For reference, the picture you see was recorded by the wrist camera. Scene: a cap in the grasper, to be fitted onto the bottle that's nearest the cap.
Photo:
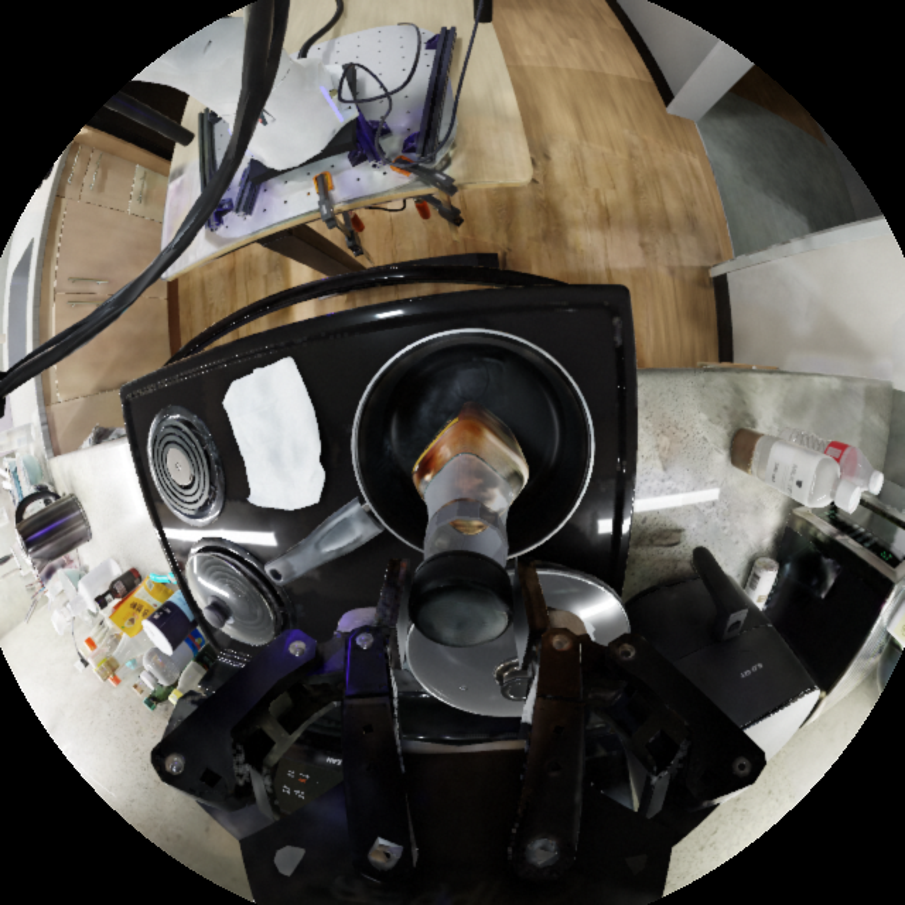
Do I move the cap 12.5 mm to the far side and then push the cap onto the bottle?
Not yet. That move goes the wrong way. Tilt the cap's rear end 4° to the near side, pivoting on its leading end. Move the cap 12.5 mm to the near side. Then push it straight on.
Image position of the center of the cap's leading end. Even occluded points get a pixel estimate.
(462, 585)
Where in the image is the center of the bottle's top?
(465, 553)
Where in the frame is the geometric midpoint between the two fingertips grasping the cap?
(461, 577)
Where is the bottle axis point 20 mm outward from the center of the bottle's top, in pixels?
(462, 583)
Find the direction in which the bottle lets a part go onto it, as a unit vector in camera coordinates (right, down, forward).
[0.08, -0.26, 0.96]
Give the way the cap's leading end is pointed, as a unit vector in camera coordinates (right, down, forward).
[0.05, -0.34, 0.94]
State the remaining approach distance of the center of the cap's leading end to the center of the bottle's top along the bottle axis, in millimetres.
4.7 mm
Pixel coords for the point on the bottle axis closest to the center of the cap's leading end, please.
(464, 560)
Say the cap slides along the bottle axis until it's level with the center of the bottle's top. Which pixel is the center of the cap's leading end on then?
(463, 578)
